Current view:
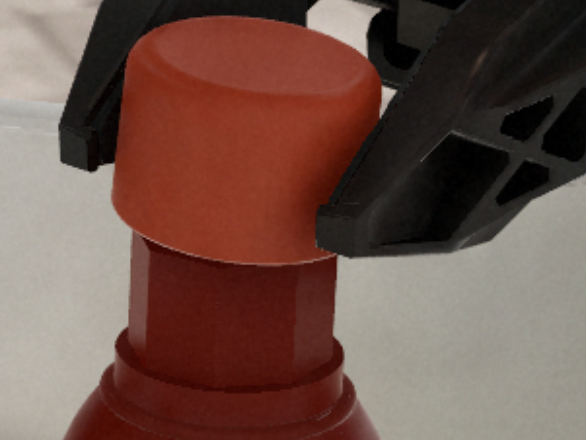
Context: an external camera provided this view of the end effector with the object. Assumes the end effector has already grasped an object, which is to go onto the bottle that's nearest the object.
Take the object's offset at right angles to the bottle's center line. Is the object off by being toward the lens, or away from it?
Toward the lens, 2.5 mm.
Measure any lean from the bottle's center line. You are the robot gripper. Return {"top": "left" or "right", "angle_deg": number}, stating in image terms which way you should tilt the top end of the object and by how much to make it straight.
{"top": "left", "angle_deg": 4}
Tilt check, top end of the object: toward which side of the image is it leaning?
Right
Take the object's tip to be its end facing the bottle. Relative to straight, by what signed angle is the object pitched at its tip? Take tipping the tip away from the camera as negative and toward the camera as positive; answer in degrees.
-3°
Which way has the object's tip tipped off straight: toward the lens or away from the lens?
Away from the lens, by 3°.
